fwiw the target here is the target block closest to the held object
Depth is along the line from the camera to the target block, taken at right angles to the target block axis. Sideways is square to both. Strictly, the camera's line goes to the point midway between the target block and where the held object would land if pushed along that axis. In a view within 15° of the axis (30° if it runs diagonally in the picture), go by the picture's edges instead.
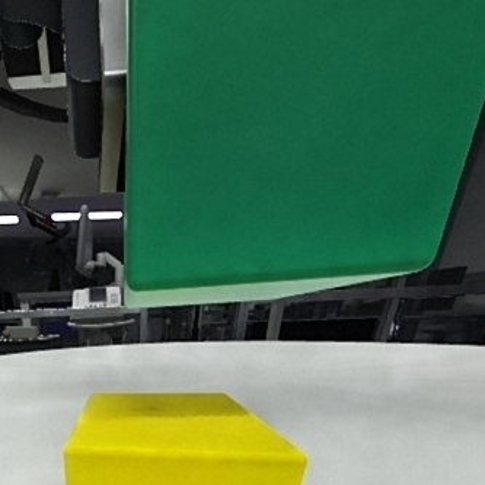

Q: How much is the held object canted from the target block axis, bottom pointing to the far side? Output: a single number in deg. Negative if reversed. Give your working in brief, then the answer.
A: If it were straight, the held object would be seen about 93° from end-on
It's seen about 94° from end-on
Its rear end leans 94 - 93 = 1° to the far side, so its bottom points to the near side
So: -1

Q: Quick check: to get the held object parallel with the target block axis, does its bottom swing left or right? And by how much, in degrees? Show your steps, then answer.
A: Bottom at [221, 296]
30 mm back along its center line: [236, 152]
If it were straight, that would be at [239, 150]
The difference has a component of 2.5 px left
At about 5.17 px/mm, that's 2.5 / 5.17 = 0.5 mm
Its rear end leans asin(0.5 / 30) = 1° that way, so its bottom points right
So: left, 1°

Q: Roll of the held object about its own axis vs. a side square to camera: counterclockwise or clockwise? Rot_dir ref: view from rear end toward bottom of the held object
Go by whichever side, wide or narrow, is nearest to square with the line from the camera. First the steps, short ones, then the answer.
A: Across its bottom, its midline runs from [125, 303] to [328, 289]
Square to the camera, that would run from [129, 304] to [347, 285]
So it's rolled about 18° counterclockwise
So: counterclockwise

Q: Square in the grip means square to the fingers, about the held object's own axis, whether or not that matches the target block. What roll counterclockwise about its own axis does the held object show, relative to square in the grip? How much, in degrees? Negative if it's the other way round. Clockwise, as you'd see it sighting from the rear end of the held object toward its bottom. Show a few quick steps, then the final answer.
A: Across its bottom, its midline runs from [125, 303] to [328, 289]
Square in the fingers, that would run from [126, 302] to [320, 291]
So it's rolled about 7° clockwise
So: -7

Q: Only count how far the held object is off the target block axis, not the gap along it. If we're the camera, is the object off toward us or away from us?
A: away from us

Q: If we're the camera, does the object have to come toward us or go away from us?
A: toward us

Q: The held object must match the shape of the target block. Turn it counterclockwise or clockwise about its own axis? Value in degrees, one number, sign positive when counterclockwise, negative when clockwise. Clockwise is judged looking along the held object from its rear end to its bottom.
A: -1

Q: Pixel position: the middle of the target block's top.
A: [163, 412]

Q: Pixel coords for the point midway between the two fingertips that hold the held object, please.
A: [256, 149]

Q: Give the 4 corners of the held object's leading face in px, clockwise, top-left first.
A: [127, 291], [438, 269], [275, 299], [124, 309]

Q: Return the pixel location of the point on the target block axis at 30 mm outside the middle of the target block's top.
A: [170, 298]

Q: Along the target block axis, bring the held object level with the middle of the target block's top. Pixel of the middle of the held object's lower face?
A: [208, 406]

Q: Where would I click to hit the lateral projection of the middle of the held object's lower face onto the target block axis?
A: [170, 298]
